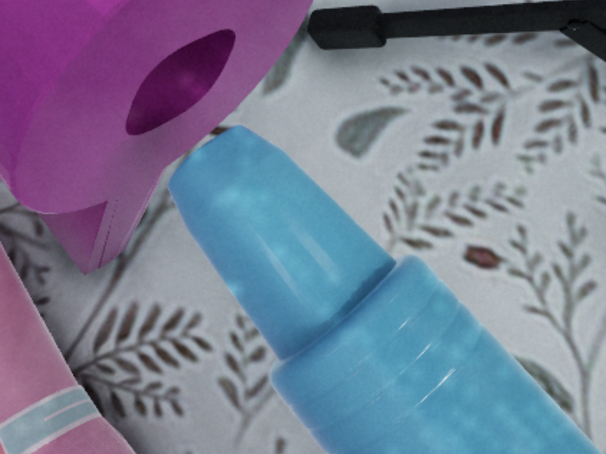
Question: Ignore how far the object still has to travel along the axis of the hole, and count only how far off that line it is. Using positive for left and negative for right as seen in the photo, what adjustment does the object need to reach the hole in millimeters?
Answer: -5.8 mm

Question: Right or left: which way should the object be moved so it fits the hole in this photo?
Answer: right

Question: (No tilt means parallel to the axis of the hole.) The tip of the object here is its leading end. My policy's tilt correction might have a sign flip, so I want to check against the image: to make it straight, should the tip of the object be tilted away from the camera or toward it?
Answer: The tip should be tilted away from the camera.

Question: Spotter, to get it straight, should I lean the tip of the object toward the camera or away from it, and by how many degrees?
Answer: Away from the camera, 5.1°

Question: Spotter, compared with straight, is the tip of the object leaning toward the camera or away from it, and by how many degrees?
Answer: Toward the camera, 5.1°

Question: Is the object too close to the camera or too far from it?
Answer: Too close

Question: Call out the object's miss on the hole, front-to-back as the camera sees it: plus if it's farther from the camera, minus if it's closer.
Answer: -5.9 mm
